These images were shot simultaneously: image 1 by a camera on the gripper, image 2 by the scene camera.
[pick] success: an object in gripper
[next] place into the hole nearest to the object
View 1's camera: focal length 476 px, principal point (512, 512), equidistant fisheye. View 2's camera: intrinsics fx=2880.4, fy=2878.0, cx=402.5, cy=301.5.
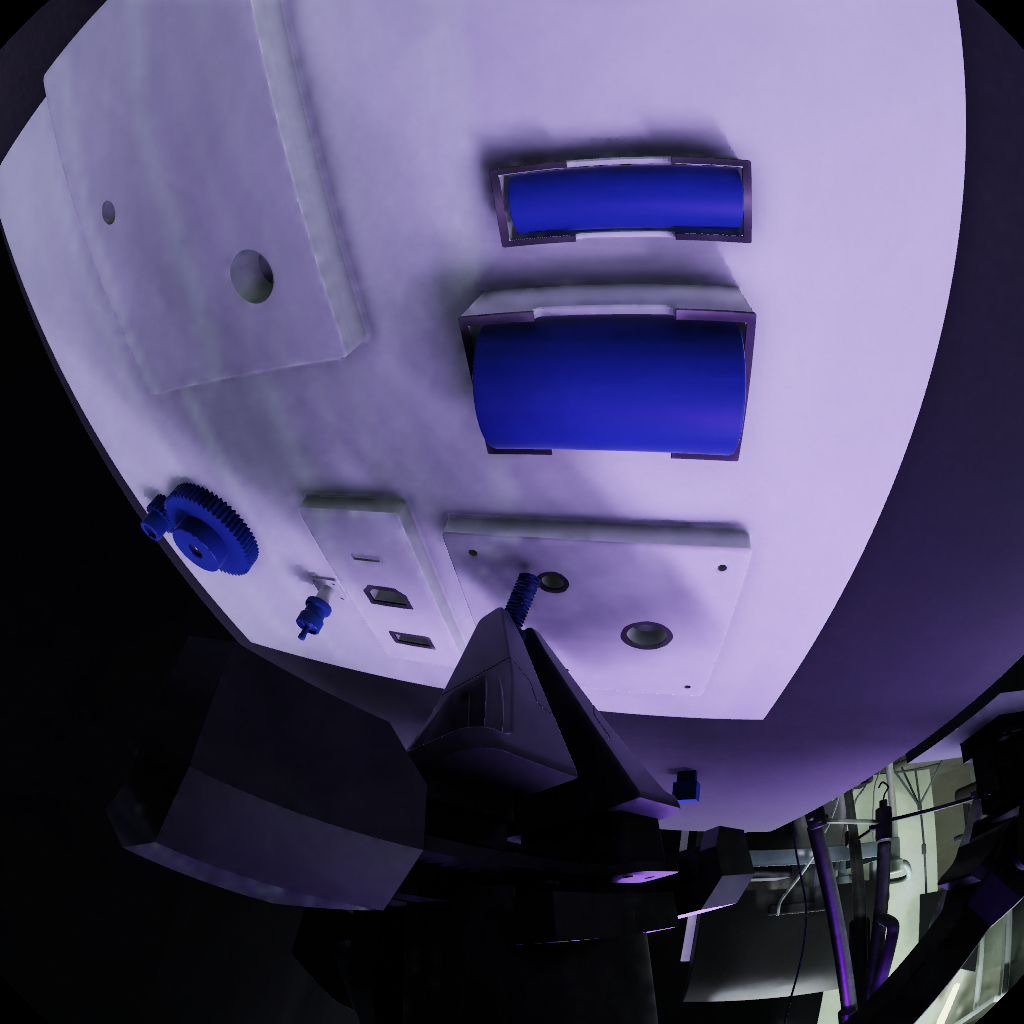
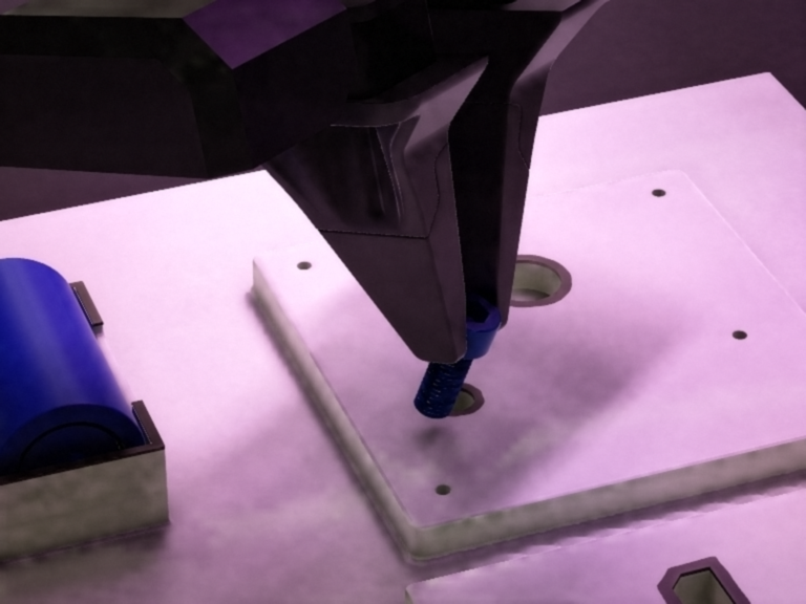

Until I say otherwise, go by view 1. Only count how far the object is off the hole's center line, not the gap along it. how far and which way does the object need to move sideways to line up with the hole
9 mm right

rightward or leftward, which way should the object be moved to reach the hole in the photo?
rightward

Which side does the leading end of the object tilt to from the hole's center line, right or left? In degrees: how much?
Right, 7.4°

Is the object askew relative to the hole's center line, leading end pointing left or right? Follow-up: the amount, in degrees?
Right, 7.4°

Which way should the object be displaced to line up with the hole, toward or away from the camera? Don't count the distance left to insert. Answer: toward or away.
away

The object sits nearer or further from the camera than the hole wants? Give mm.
Nearer, 6 mm.

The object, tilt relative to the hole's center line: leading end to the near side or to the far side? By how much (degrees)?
Near side, 16.5°

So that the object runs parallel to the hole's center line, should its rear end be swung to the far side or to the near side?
Near side
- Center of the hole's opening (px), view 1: (552, 582)
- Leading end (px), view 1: (530, 577)
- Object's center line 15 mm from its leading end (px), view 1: (514, 614)
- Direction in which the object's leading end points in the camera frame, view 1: [0.37, -0.81, 0.45]
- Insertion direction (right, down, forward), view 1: [0.23, -0.68, 0.70]
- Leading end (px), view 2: (432, 406)
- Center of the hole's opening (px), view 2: (454, 398)
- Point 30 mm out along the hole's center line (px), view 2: (455, 284)
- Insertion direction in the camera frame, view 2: [0.00, 0.83, 0.56]
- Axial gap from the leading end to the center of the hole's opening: 5 mm
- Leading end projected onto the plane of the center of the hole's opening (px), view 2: (432, 423)
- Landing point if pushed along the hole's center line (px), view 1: (532, 568)
